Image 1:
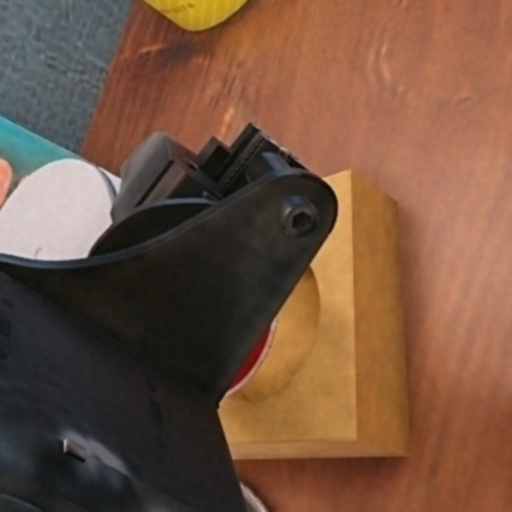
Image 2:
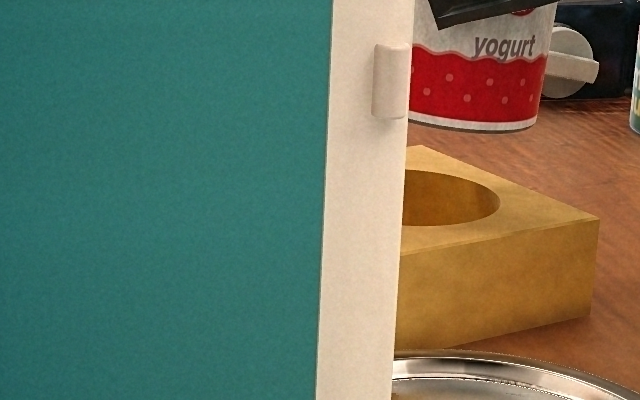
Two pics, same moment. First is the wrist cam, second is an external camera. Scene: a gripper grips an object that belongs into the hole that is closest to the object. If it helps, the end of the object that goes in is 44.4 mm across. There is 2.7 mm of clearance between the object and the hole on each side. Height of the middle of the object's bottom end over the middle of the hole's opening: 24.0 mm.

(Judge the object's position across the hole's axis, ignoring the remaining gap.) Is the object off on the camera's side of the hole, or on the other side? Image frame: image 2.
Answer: the camera's side
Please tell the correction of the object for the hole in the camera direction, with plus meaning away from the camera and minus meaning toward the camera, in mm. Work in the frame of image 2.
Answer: +2.2 mm
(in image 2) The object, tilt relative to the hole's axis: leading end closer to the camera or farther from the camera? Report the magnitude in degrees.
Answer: 1° closer
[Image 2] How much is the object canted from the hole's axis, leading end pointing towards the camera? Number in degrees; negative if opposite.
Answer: 1
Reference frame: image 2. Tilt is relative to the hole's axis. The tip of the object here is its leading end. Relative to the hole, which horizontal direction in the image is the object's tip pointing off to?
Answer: Left
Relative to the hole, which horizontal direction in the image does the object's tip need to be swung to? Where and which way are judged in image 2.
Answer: Right
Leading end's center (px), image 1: (210, 319)
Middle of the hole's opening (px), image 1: (249, 318)
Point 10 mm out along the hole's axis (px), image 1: (227, 309)
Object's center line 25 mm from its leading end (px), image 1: (147, 295)
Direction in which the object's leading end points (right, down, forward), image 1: [0.67, 0.32, 0.67]
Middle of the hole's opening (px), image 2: (405, 195)
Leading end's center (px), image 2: (449, 110)
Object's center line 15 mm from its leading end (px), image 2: (458, 53)
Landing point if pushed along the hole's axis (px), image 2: (442, 200)
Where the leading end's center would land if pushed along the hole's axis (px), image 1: (265, 341)
